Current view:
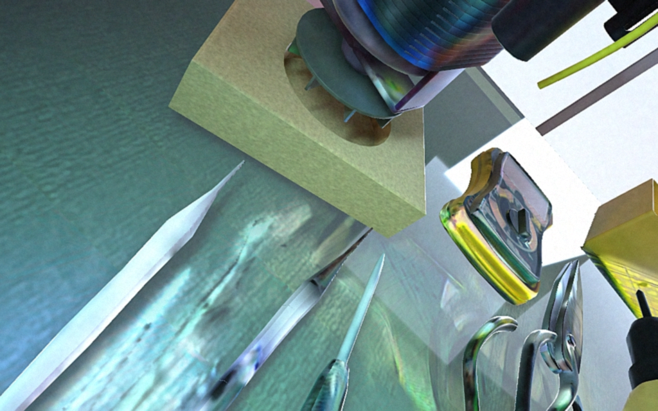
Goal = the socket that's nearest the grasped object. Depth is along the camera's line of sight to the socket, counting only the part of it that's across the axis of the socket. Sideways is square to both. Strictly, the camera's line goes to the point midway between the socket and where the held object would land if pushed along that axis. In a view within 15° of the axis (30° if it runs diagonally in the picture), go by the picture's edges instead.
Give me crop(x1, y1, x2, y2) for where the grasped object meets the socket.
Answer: crop(210, 0, 450, 240)
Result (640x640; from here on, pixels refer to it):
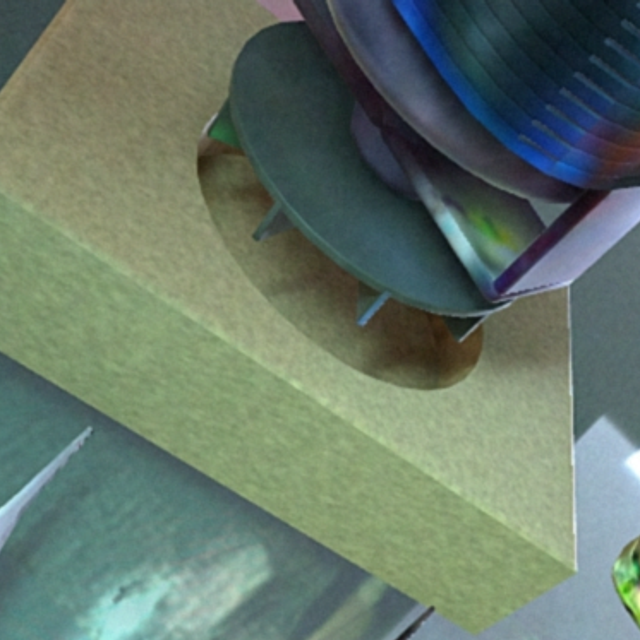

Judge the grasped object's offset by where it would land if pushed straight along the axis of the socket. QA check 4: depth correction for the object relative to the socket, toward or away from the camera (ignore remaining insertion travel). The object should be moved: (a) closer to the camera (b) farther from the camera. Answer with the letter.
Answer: a

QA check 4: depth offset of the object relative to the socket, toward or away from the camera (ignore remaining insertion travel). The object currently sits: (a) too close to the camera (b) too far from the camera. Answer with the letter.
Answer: b

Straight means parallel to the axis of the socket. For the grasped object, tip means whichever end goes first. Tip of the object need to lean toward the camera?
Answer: Yes

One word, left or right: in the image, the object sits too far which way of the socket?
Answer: left

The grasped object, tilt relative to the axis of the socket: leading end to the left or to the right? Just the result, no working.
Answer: Right

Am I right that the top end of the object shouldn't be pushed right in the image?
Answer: No
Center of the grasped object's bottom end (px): (366, 197)
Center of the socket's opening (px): (350, 242)
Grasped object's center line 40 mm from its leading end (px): (503, 27)
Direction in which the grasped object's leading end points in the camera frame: [-0.51, 0.44, 0.74]
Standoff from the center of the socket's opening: 6.5 mm
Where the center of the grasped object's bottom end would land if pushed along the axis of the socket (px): (346, 221)
